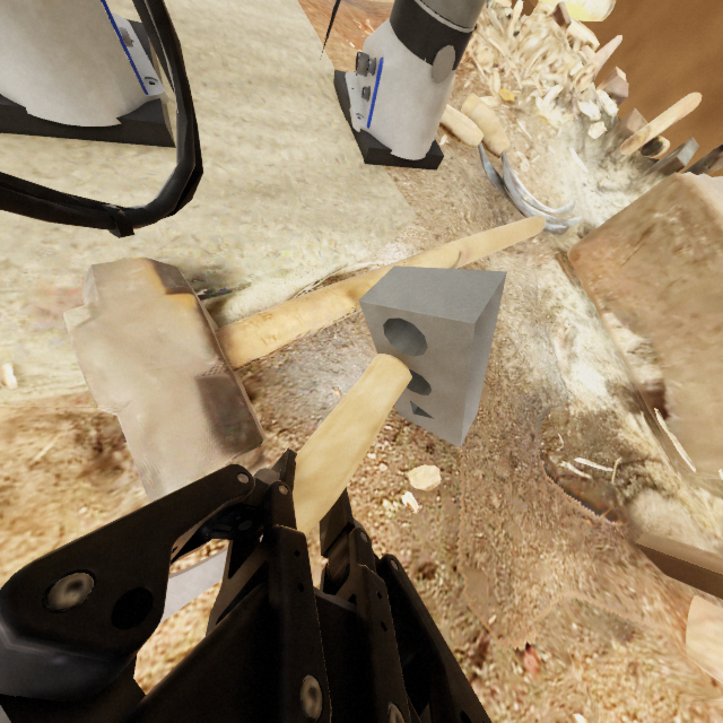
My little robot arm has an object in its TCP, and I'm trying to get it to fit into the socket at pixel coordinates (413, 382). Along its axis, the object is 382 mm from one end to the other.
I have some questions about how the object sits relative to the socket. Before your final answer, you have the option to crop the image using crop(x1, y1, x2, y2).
crop(240, 260, 500, 520)
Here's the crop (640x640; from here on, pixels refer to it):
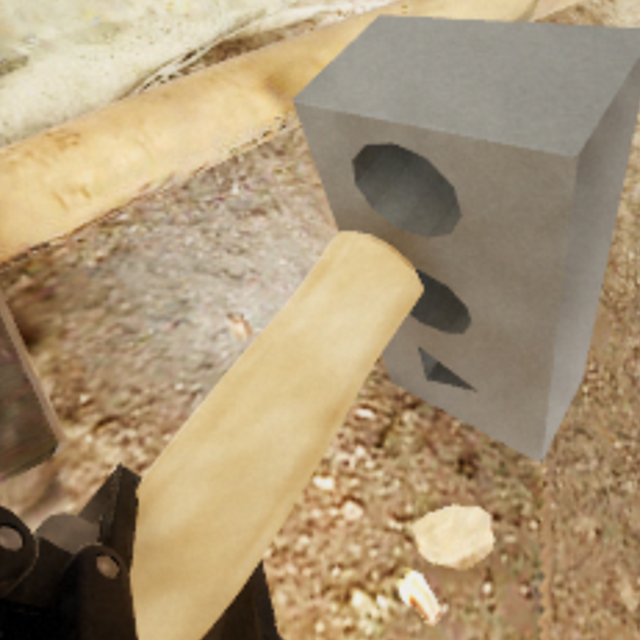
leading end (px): (380, 261)
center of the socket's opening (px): (425, 301)
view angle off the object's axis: 67°
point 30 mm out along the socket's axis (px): (379, 368)
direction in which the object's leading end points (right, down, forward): [0.58, -0.75, 0.32]
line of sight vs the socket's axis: 63°
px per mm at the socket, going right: 2.9
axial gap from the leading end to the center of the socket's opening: 10 mm
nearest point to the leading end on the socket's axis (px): (411, 321)
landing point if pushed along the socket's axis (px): (396, 240)
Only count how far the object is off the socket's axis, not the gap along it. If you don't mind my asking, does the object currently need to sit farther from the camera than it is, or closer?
farther
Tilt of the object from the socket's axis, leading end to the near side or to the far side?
near side
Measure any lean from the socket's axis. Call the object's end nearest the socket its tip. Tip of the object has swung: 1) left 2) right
1
